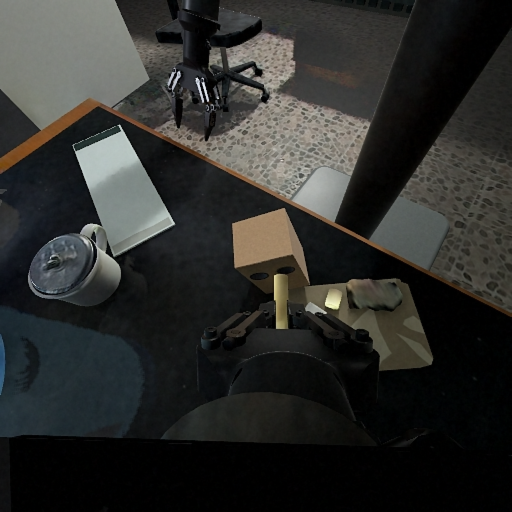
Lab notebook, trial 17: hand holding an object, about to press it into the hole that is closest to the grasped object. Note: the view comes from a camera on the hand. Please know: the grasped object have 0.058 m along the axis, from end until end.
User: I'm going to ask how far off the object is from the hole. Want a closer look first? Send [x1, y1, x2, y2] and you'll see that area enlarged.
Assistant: [220, 250, 320, 350]
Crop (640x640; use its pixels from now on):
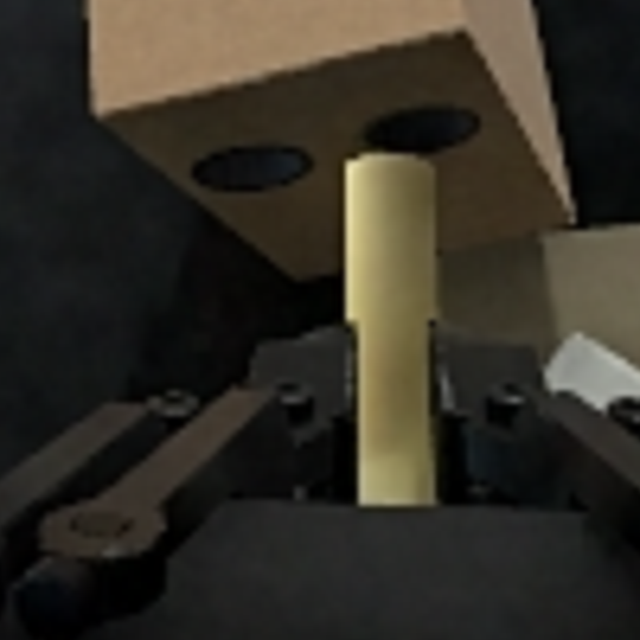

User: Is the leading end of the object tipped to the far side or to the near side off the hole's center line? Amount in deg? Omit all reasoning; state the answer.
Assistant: Near side, 1.7°

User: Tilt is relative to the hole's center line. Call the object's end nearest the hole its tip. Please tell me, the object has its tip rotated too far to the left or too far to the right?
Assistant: Too far to the right.

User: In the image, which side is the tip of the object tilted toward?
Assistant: Right

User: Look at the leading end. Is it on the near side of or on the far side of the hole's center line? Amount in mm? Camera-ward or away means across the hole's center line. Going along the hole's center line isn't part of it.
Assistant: Hard to tell from this view: somewhere between 7 mm to the near side and 5 mm to the far side. A closer look or another angle would help.
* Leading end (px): (388, 168)
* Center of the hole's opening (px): (417, 132)
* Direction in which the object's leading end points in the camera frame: [0.03, -0.91, 0.40]
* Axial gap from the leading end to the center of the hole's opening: 5 mm
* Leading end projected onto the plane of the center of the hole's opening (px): (385, 141)
